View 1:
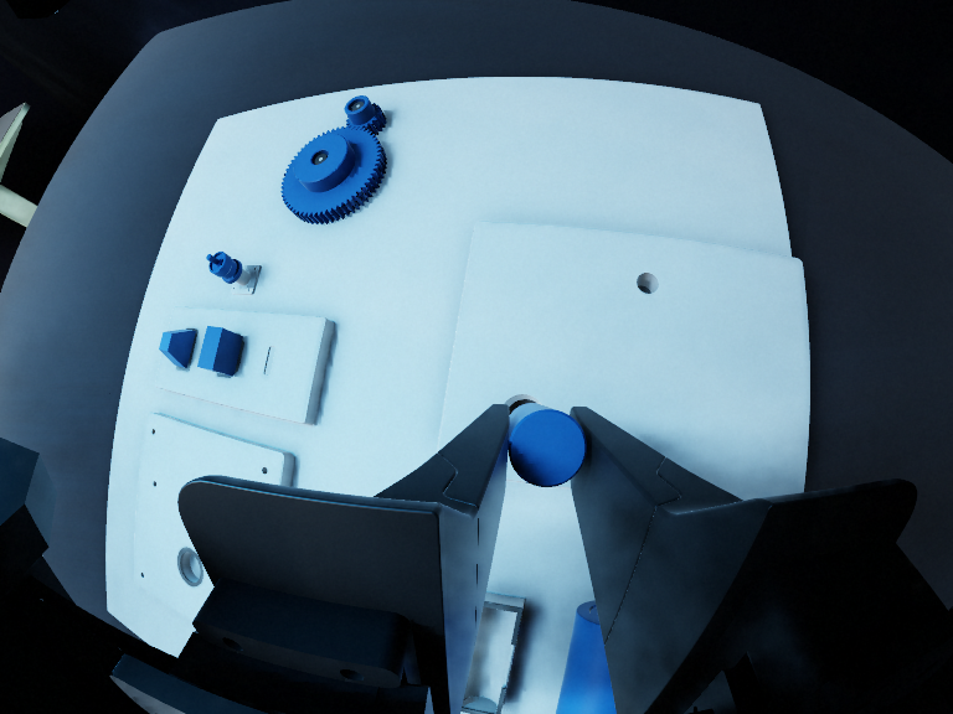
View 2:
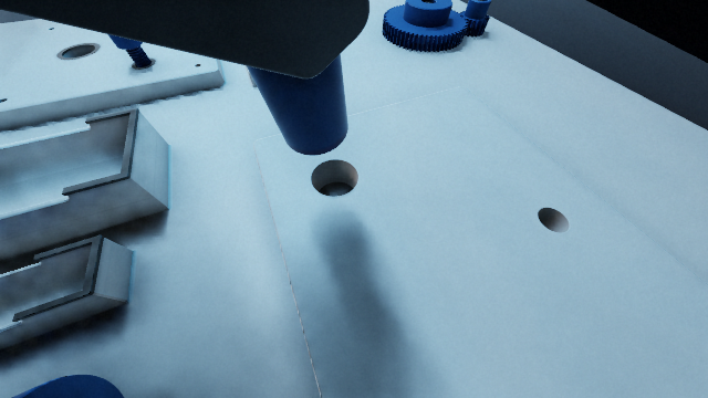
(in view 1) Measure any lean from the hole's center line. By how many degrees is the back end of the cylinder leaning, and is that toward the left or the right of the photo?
7°, toward the right.
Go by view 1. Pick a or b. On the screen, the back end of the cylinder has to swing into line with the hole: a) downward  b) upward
b
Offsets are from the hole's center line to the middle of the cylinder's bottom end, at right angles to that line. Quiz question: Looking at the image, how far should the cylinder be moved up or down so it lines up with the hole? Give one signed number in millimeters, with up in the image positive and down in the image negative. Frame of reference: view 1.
+6.2 mm
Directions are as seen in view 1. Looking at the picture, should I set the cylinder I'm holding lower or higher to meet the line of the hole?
higher
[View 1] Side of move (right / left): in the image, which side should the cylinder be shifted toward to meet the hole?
Left
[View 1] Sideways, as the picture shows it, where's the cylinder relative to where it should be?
Too far right
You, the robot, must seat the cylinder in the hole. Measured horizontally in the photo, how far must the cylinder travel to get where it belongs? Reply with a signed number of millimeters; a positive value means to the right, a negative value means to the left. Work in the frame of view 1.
-5.0 mm
